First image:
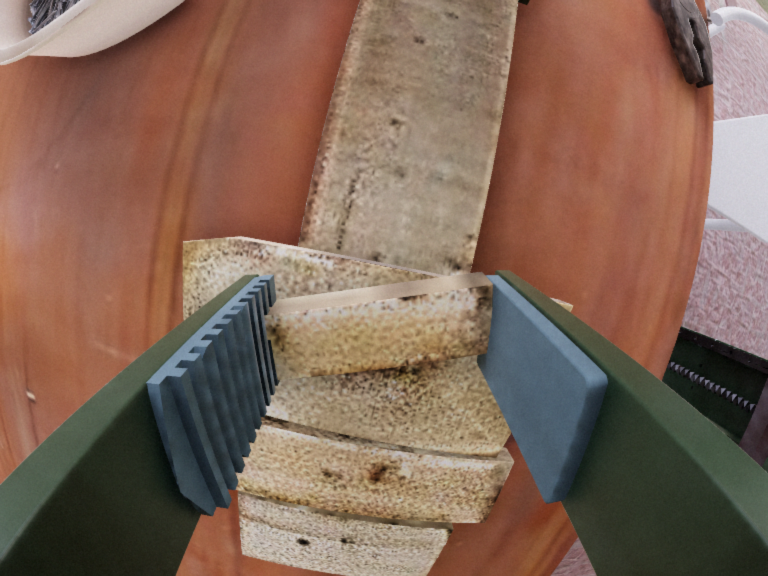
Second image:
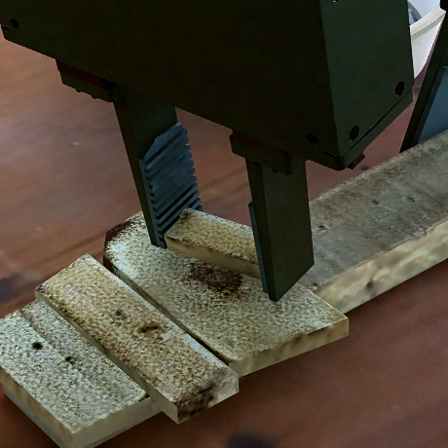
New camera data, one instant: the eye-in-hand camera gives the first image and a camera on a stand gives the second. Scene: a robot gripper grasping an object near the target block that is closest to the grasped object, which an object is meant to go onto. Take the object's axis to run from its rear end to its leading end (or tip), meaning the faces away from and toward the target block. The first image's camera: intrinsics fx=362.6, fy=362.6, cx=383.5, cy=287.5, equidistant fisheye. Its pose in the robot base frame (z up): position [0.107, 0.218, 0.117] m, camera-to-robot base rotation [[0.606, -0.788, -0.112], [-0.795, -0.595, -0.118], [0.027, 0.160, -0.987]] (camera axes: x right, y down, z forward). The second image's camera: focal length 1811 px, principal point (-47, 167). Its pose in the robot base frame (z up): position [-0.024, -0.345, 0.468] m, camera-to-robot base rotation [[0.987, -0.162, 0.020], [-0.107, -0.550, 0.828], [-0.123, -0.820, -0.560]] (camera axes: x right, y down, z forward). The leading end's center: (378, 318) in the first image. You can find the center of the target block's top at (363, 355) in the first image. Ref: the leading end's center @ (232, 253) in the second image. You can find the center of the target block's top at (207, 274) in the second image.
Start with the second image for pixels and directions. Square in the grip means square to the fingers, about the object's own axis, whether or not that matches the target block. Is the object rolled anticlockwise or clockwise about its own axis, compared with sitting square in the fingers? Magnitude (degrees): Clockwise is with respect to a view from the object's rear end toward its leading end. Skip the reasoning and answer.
Anticlockwise, 7 degrees

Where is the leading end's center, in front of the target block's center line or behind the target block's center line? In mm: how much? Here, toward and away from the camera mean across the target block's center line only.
Behind, 5.8 mm

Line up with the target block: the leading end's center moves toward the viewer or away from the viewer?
Toward

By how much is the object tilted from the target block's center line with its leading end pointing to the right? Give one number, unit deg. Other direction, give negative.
7

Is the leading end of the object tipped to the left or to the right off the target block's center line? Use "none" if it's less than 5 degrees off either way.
Right

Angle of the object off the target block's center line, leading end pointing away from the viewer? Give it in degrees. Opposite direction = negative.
9

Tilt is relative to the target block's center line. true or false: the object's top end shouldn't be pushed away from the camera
false

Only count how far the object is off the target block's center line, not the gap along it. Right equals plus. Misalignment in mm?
10.1 mm

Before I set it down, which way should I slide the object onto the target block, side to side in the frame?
Left

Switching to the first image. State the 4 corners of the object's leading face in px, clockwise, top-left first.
(267, 300), (481, 271), (483, 334), (284, 360)

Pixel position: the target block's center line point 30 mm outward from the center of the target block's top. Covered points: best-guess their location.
(358, 412)

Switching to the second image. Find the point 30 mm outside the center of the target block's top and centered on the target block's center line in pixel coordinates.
(203, 212)

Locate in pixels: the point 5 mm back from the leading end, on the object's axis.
(230, 244)

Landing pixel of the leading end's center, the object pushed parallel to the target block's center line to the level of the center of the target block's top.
(232, 264)

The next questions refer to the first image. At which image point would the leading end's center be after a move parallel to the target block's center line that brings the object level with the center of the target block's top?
(377, 313)

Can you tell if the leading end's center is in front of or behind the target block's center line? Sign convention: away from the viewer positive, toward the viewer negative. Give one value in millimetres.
-11.1

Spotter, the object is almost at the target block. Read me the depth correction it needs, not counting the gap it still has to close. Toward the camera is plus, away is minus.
-11.1 mm
